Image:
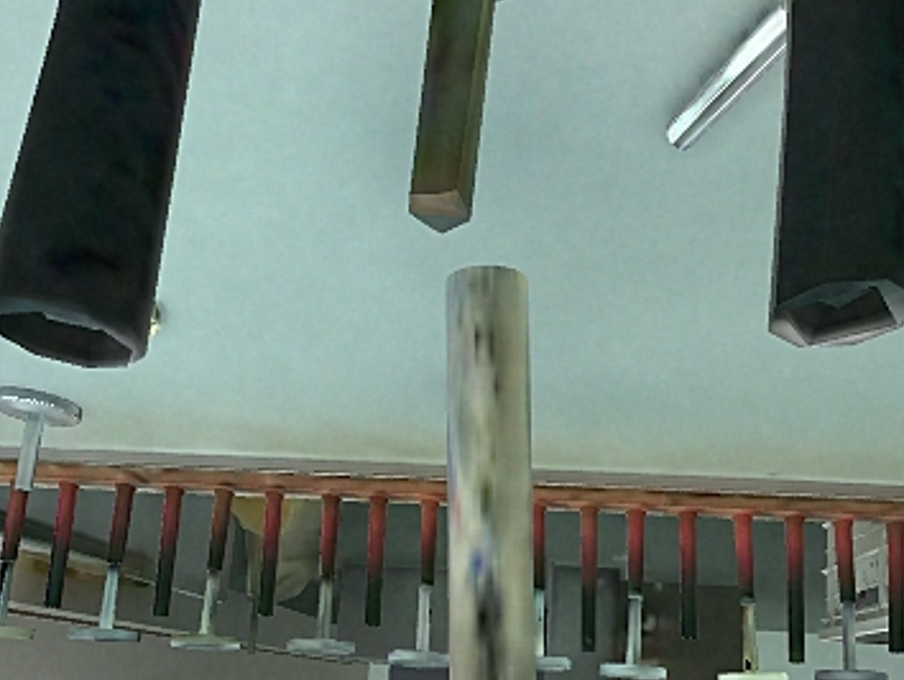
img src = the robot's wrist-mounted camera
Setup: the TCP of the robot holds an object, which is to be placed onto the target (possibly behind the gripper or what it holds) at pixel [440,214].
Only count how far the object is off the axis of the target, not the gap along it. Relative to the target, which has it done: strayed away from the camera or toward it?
away
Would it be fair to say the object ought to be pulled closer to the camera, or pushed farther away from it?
pulled
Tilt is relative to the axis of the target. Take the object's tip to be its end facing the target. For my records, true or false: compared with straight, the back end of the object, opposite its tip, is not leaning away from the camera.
False
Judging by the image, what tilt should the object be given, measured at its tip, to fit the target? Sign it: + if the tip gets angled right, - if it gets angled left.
5°
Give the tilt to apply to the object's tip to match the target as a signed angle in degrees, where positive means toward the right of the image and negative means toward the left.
+5°
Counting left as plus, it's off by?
-7.1 mm
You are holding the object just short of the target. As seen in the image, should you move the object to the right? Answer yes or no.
No
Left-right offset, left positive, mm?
-7.1 mm
